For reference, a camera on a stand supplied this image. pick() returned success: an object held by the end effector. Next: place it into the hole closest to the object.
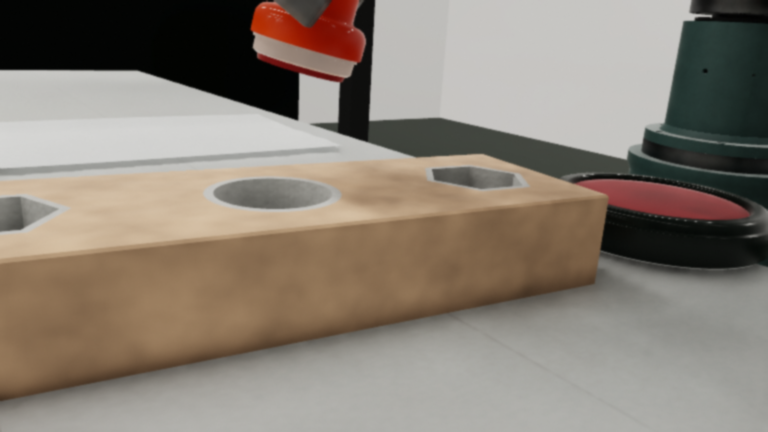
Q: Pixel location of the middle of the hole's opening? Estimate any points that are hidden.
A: x=273, y=192
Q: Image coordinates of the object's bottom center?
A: x=300, y=69
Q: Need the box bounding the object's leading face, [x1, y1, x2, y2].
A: [253, 56, 346, 83]
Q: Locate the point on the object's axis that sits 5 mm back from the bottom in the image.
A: x=305, y=48
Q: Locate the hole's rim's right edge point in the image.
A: x=332, y=193
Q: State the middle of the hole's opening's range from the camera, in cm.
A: 14.5 cm
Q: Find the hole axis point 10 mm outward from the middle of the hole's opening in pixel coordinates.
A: x=273, y=148
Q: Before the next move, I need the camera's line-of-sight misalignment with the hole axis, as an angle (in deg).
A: 75
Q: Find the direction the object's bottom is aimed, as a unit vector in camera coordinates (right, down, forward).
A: [-0.28, 0.93, 0.25]
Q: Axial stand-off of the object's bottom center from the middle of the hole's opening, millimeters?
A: 26.6 mm
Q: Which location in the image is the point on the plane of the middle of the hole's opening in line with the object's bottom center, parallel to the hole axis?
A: x=298, y=181
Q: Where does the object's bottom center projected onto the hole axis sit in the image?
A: x=274, y=72
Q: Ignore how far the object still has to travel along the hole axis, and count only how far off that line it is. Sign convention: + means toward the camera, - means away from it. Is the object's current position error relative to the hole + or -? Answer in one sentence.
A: The error is -.
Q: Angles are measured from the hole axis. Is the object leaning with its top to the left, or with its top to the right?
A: Top to the right
